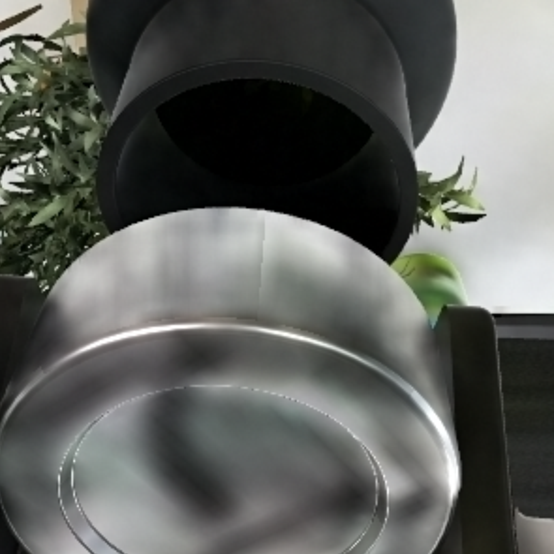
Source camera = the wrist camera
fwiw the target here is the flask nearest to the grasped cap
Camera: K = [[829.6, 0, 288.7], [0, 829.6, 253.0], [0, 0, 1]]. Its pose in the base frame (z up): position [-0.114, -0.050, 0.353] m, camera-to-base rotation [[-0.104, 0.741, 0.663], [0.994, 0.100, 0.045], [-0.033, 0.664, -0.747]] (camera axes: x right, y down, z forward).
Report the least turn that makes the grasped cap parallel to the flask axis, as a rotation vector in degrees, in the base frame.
[0, 7, 0]
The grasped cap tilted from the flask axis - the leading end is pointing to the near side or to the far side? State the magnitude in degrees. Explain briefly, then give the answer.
If it were straight, the grasped cap would be seen about 50° from end-on
It's seen about 43° from end-on
Its back end leans 50 - 43 = 7° to the near side, so its leading end points to the far side
Final answer: Far side, 7°
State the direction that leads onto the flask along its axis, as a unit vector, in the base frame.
[0.00, 0.00, -1.00]
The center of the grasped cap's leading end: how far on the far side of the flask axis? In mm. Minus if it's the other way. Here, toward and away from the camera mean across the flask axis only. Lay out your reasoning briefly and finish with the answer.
Leading end at (237,376), flask at (256,205)
Gap along the axis ≈ 22.9 mm
Pushed straight on, it lands at (248,267)
Its miss has a component of 62.9 px to the far side
Scale that way ≈ 4.8 px/mm
Offset = 62.9 / 4.8 = 13.1 mm
Final answer: 13.1
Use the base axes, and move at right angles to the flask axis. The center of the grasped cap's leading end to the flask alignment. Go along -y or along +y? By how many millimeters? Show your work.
Move right ≈ 0.4 mm, along [0.00, 1.00, 0.00]
Move to the far side ≈ -13.1 mm, along [1.00, 0.00, 0.00]
y: 0.4 × 1.0 + -13.1 × 0.0 = 0.4 mm
Final answer: +y, 0.4 mm
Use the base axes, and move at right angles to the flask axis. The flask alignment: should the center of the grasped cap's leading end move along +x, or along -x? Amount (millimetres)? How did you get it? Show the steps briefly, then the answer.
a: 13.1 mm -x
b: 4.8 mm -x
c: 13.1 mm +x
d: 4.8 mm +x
Move right ≈ 0.4 mm, along [0.00, 1.00, 0.00]
Move to the far side ≈ -13.1 mm, along [1.00, 0.00, 0.00]
x: 0.4 × 0.0 + -13.1 × 1.0 = -13.1 mm
Final answer: a
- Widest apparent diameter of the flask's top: 325 px
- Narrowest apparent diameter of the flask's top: 255 px
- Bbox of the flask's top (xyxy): [95, 59, 421, 318]
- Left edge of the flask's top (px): (93,188)
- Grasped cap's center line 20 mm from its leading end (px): (225,488)
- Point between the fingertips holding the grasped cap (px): (244,296)
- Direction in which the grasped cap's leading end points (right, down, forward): [0.02, -0.57, 0.82]
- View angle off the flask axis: 39°
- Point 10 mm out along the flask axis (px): (252,248)
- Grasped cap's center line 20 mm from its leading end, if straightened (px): (224,500)
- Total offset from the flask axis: 13.1 mm
